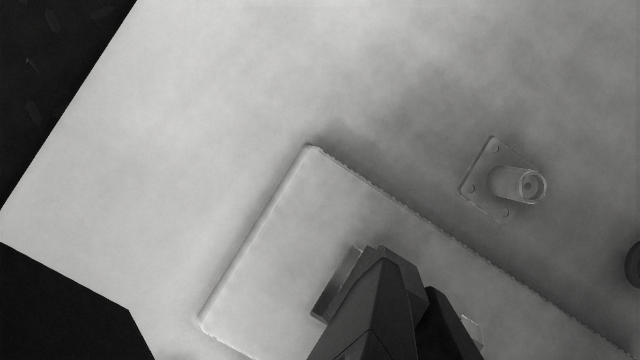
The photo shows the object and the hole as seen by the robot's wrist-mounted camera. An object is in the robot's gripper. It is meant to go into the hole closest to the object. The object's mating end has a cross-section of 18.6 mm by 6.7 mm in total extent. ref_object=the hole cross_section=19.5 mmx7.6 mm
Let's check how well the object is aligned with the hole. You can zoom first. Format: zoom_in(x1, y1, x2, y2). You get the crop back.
zoom_in(290, 190, 450, 350)
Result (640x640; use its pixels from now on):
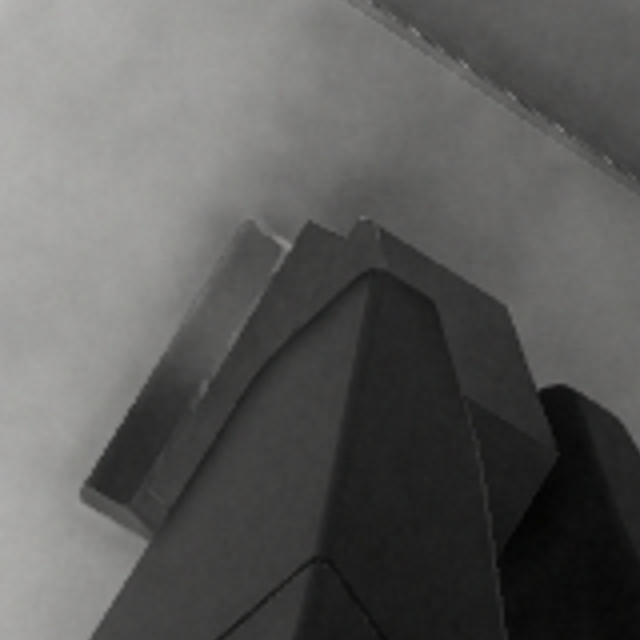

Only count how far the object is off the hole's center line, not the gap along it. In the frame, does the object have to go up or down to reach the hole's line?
It has to go down in the frame.

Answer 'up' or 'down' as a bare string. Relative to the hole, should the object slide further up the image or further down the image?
down

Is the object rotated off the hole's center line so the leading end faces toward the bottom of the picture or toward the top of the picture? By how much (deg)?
0 degrees

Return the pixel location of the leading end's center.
(272, 381)

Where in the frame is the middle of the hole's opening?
(213, 386)

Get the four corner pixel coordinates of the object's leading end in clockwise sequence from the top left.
(307, 220), (395, 274), (236, 541), (146, 490)

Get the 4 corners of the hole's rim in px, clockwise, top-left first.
(248, 217), (345, 279), (178, 554), (77, 496)

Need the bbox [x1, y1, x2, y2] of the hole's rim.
[77, 217, 345, 554]

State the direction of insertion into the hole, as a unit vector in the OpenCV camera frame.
[-0.30, -0.10, 0.95]

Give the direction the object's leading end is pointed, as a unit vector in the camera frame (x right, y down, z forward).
[-0.30, -0.10, 0.95]

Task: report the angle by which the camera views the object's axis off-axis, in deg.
25 degrees

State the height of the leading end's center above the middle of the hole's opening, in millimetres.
2.7 mm

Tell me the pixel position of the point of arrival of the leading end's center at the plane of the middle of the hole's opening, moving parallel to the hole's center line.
(256, 370)

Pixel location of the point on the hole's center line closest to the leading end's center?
(228, 397)
